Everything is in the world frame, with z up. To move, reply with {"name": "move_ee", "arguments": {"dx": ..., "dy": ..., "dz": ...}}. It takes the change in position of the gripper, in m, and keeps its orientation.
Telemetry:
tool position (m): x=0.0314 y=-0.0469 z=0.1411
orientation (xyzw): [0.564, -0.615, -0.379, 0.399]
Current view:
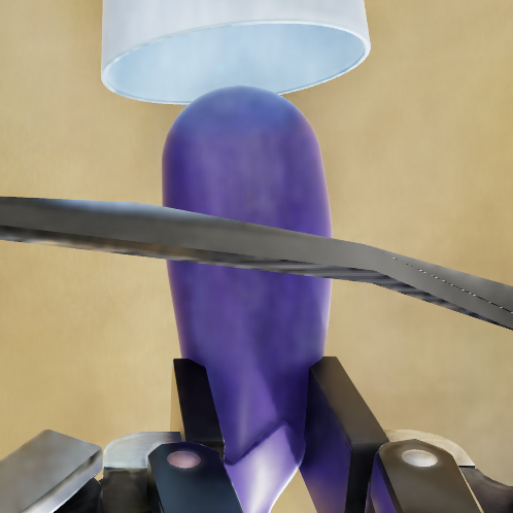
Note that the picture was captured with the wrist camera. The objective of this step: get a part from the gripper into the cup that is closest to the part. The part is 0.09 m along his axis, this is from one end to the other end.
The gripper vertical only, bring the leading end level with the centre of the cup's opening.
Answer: {"name": "move_ee", "arguments": {"dx": 0.0000, "dy": 0.0000, "dz": -0.0018}}
